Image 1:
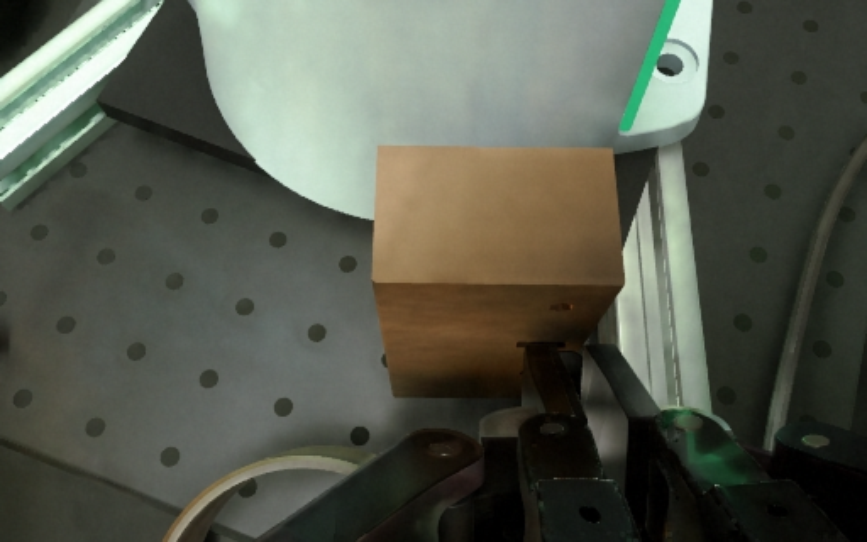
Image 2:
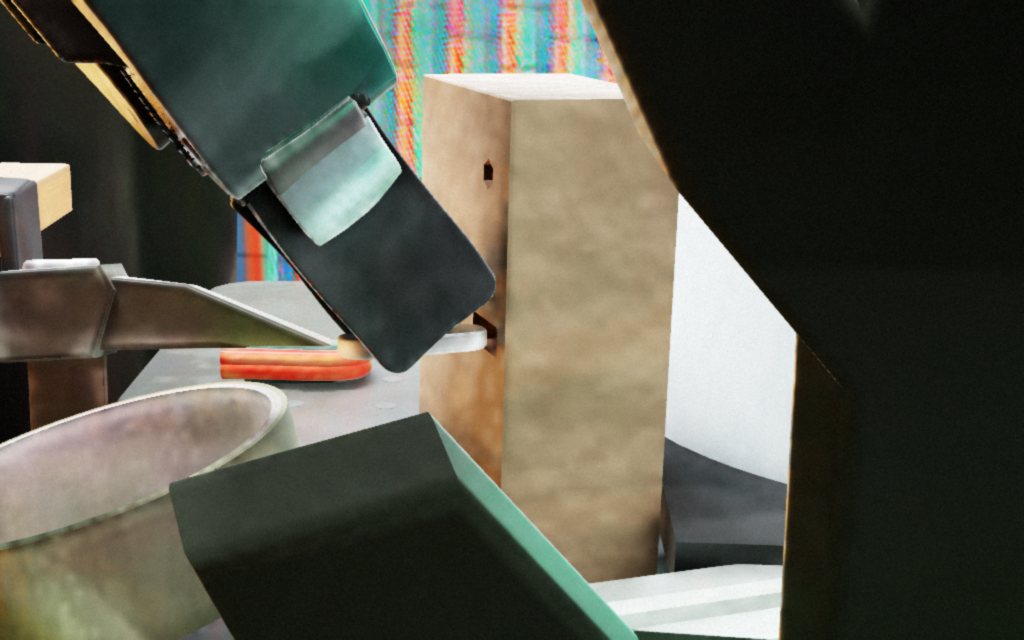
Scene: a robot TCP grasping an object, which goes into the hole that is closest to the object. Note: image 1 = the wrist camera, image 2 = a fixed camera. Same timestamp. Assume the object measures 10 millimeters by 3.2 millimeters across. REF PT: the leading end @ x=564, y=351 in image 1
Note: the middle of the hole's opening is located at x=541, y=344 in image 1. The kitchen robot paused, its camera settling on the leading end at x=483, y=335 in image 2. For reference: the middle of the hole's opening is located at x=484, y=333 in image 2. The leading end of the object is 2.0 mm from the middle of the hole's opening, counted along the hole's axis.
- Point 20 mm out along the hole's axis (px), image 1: x=545, y=430
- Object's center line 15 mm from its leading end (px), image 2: x=394, y=342
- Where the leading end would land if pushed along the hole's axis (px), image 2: x=494, y=334
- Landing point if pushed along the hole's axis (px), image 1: x=563, y=343
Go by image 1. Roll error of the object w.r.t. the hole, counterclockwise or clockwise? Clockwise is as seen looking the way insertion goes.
Counterclockwise
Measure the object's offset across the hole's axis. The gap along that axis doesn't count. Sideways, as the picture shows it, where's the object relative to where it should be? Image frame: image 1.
Too far right
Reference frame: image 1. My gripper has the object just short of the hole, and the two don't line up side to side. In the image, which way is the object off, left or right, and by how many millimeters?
Right, 5.2 mm
